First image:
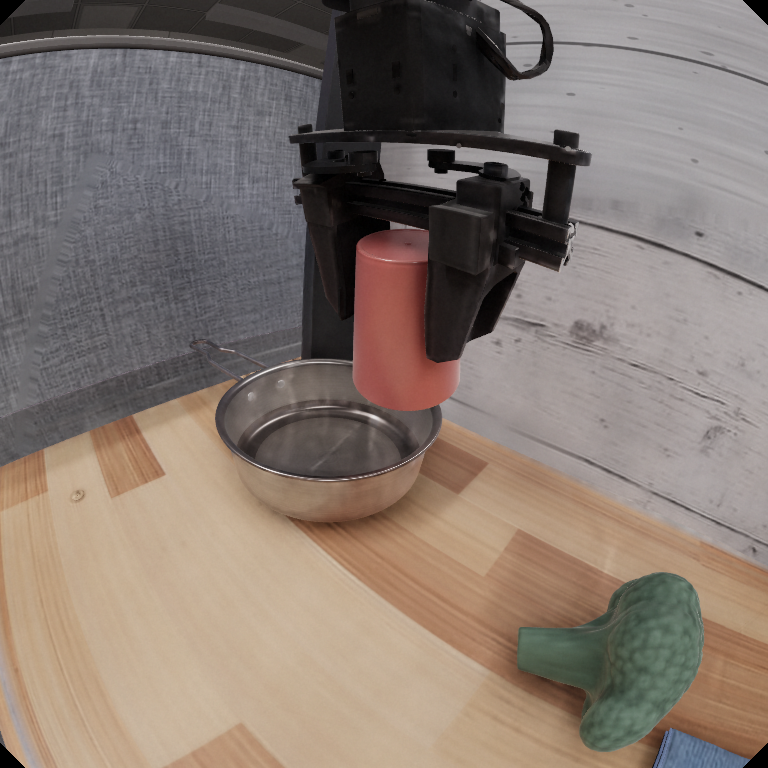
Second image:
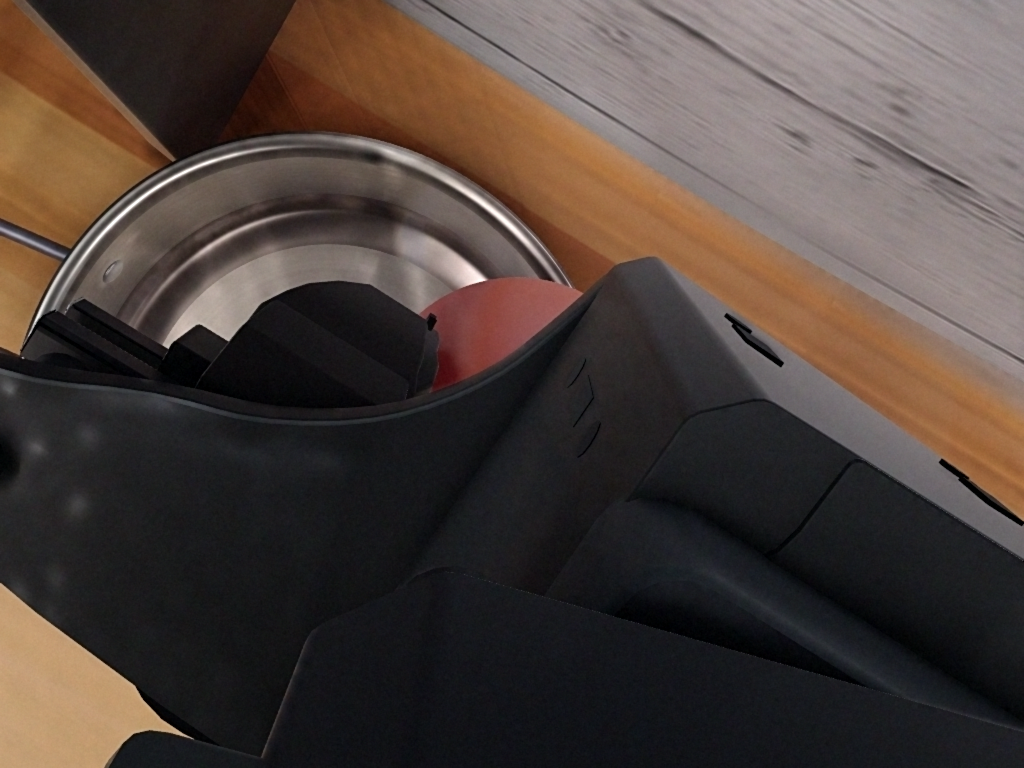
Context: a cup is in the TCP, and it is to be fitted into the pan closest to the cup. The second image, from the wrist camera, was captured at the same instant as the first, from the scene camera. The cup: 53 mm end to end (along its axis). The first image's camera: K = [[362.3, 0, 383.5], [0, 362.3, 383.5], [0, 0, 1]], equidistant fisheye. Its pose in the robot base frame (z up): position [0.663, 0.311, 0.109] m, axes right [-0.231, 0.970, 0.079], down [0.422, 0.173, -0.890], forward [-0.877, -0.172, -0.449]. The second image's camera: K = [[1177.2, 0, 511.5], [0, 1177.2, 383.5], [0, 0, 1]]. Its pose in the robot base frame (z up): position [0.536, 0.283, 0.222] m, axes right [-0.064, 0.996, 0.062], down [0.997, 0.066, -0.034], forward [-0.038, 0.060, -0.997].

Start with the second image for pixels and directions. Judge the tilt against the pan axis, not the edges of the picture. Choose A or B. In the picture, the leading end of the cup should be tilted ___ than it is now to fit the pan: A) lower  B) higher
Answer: A
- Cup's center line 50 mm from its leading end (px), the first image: (407, 251)
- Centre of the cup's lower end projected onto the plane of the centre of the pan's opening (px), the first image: (401, 415)
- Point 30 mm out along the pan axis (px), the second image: (291, 428)
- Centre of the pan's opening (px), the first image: (328, 405)
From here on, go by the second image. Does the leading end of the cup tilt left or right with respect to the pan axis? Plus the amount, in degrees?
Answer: Right, 3°
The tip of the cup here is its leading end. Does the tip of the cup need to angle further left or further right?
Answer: Further left
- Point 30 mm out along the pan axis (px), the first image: (329, 338)
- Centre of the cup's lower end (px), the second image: (516, 419)
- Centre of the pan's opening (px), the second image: (314, 428)
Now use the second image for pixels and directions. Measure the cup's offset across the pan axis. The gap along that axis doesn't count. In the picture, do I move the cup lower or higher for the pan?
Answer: Move it lower in the picture.
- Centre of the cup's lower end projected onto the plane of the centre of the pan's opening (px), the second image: (508, 420)
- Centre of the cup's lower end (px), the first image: (406, 373)
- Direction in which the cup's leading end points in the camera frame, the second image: [0.00, -0.23, 0.97]
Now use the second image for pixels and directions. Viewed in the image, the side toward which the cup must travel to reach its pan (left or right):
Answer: Left
